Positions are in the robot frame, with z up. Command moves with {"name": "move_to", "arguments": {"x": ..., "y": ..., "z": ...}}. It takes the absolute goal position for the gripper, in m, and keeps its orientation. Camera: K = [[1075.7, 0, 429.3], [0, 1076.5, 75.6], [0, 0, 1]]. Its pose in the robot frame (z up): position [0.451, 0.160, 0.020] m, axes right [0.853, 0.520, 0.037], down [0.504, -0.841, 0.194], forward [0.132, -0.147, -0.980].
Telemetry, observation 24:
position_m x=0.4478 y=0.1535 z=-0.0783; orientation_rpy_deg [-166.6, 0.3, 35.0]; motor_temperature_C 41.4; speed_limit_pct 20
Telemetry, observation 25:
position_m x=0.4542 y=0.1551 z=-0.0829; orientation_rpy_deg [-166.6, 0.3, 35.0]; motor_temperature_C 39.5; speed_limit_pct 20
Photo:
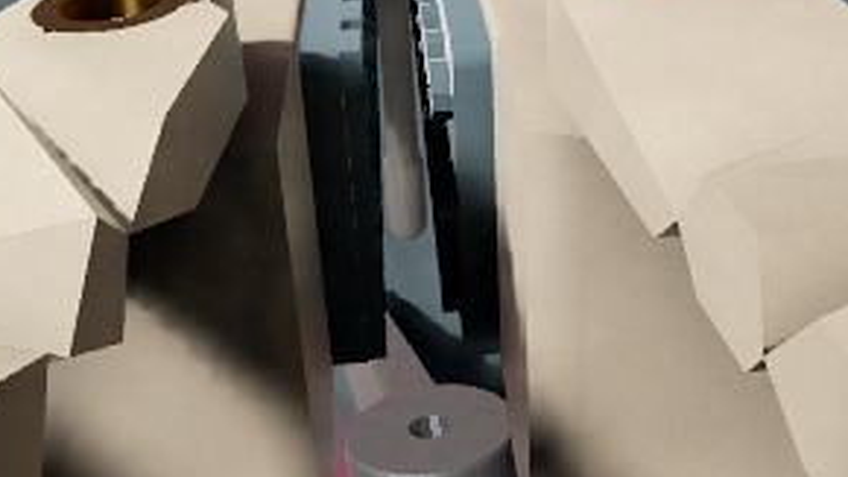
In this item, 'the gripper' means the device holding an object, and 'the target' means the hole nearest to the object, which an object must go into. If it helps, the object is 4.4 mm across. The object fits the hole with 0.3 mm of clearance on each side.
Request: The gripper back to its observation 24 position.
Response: {"name": "move_to", "arguments": {"x": 0.4478, "y": 0.1535, "z": -0.0783}}
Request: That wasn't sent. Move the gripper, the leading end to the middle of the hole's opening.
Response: {"name": "move_to", "arguments": {"x": 0.4685, "y": 0.1361, "z": -0.0830}}
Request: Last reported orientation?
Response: [-166.6, 0.3, 35.0]
